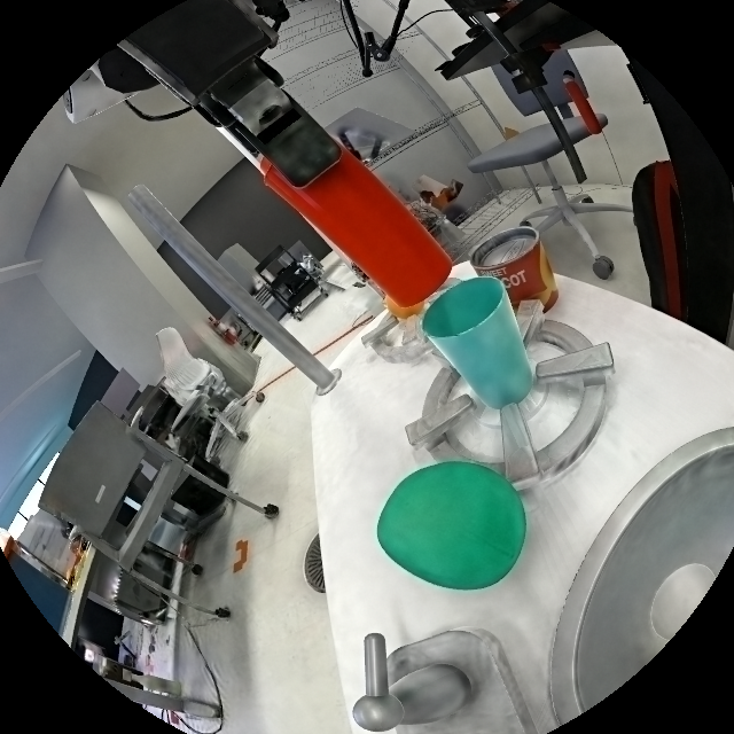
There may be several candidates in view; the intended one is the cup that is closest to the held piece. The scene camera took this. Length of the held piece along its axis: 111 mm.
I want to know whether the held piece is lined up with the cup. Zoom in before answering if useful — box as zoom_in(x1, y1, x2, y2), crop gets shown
zoom_in(290, 140, 570, 420)
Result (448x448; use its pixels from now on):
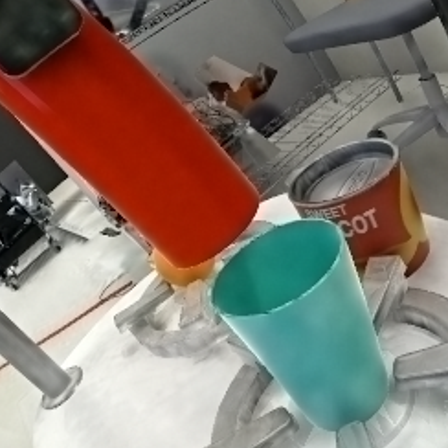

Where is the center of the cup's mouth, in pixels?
(274, 263)

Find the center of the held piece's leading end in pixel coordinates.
(214, 228)

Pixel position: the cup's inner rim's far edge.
(255, 238)

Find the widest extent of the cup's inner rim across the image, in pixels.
141 px

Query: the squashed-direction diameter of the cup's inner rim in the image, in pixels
71 px

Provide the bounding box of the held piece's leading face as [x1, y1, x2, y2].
[171, 189, 261, 270]

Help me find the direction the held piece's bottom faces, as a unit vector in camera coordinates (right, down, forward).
[0.69, 0.58, 0.43]

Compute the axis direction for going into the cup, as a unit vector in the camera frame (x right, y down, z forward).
[0.61, 0.64, 0.46]

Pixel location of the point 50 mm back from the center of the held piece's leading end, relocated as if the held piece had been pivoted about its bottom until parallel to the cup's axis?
(111, 93)

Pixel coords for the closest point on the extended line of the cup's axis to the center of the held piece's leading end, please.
(241, 211)

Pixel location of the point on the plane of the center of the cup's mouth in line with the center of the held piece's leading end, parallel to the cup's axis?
(248, 278)

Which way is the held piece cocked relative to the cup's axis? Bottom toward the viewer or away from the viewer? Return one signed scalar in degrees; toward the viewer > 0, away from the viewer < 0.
-1

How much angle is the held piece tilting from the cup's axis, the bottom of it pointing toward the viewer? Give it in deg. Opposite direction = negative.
-1

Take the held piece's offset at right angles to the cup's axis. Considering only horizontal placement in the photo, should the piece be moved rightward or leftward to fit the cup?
It should be moved rightward.

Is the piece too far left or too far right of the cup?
left

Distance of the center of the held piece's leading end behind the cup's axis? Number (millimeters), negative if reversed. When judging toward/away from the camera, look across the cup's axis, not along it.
+0.8

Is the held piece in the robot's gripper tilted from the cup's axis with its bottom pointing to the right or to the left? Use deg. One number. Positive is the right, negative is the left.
+6

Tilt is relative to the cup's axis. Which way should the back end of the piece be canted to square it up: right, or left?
It should be canted right.
